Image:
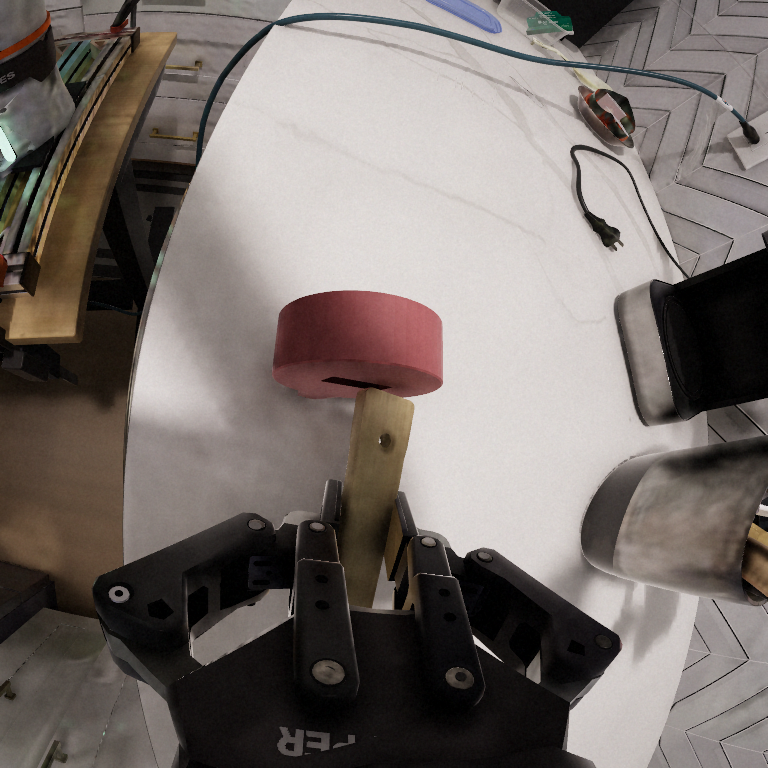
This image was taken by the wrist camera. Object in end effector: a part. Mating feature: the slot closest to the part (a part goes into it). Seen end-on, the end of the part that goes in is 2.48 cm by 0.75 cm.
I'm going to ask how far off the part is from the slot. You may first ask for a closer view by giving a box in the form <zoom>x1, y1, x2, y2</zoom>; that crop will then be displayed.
<zoom>290, 310, 580, 600</zoom>
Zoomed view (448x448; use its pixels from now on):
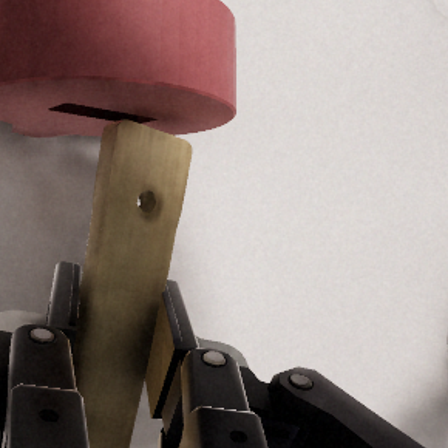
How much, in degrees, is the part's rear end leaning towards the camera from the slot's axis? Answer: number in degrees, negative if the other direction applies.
+4
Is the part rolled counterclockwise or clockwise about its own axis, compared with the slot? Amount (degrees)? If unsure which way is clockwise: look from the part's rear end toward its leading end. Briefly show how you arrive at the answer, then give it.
Across its leading end, its midline runs from [113, 118] to [184, 141]
Matched to the slot, that would run from [113, 118] to [184, 141]
So it's rolled about 0°
=> 0°
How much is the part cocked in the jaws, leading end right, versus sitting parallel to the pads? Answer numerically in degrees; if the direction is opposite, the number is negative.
-1
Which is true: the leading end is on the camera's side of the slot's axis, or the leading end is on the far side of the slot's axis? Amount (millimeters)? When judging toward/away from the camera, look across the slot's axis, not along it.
Far side, 2.0 mm
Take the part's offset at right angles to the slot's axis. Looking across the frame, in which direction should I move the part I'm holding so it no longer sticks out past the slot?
To the left.
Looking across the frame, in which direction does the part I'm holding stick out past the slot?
To the right.
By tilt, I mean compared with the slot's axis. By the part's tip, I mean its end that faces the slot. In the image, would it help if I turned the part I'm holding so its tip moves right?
No
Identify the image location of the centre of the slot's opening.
[103, 114]
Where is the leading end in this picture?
[150, 130]
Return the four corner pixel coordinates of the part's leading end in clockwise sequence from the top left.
[105, 120], [121, 116], [193, 140], [176, 143]
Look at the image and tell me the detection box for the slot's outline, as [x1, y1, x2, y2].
[46, 102, 159, 125]
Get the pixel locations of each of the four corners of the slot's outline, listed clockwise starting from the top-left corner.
[46, 109], [65, 102], [159, 119], [136, 125]
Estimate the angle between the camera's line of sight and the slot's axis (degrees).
78°
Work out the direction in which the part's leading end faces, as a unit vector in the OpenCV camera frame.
[0.15, -0.95, 0.27]
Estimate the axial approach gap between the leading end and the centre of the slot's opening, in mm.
3.4 mm
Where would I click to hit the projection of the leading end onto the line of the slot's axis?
[103, 127]
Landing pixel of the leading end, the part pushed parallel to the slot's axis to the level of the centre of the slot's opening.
[150, 118]
